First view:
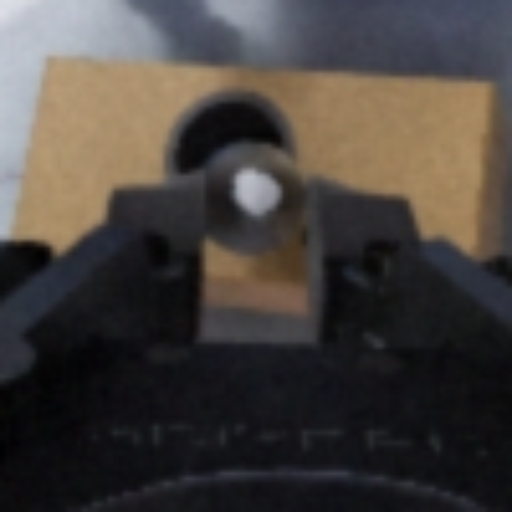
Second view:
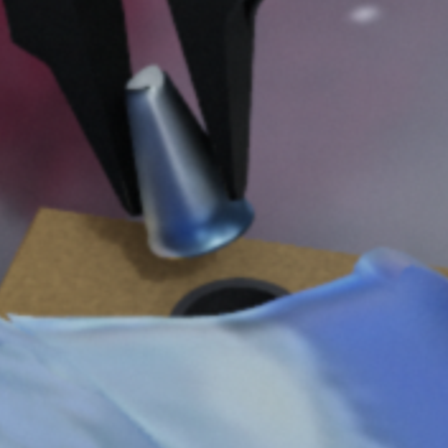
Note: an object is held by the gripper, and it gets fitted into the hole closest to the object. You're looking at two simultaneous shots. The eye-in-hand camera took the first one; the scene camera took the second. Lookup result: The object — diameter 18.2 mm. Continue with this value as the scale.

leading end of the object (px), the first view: x=249, y=197
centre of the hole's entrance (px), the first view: x=229, y=154
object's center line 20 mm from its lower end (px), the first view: x=254, y=193
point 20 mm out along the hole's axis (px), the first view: x=196, y=119
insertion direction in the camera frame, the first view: [0.28, 0.37, 0.88]
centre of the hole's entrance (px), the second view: x=238, y=329
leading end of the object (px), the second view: x=201, y=228
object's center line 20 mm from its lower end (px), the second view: x=163, y=127
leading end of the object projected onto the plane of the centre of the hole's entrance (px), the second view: x=204, y=277
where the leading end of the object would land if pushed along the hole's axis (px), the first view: x=267, y=216
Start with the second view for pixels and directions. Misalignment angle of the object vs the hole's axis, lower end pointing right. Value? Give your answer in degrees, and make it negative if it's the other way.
+14
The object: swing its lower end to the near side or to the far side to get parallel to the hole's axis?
far side
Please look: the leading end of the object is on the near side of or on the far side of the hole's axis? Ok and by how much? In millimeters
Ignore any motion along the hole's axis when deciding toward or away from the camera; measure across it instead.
12.3 mm to the far side
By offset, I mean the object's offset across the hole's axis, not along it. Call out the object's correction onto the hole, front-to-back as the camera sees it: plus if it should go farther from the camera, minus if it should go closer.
-12.3 mm
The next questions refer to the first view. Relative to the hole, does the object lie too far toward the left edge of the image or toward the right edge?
It lies too far toward the right edge.
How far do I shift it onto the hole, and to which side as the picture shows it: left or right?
6.7 mm to the left
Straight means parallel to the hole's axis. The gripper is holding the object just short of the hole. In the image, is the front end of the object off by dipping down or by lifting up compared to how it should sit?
up
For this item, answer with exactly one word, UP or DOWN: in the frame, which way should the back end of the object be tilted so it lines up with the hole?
UP
